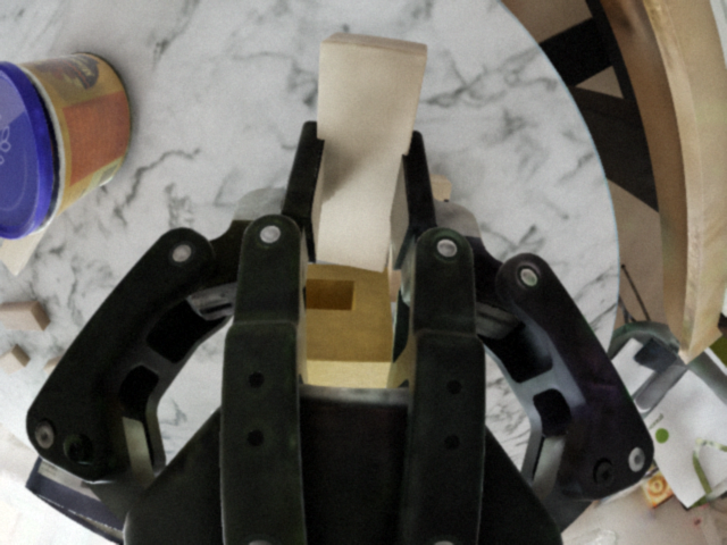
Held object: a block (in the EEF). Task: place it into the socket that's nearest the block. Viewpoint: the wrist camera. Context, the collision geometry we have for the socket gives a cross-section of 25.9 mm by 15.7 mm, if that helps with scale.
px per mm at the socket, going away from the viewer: 1.9

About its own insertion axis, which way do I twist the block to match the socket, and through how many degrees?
Counterclockwise, through 11 degrees.
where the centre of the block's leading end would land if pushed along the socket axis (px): [349, 293]

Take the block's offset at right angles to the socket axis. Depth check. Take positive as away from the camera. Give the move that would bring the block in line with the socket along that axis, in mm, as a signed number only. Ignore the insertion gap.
-1.1

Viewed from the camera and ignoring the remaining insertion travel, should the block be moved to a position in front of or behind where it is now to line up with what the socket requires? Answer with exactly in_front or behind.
in_front
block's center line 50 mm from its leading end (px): [366, 129]

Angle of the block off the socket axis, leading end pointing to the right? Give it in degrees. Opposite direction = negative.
0
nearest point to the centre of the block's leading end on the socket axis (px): [324, 253]
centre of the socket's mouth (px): [324, 294]
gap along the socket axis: 25.5 mm

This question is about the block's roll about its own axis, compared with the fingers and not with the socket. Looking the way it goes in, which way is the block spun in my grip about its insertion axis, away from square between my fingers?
Clockwise

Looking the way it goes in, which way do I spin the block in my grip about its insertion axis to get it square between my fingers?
Counterclockwise

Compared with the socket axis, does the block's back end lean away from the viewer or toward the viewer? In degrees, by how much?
away, 1°
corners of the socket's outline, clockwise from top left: [296, 278], [354, 280], [355, 310], [292, 308]
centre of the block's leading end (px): [353, 252]
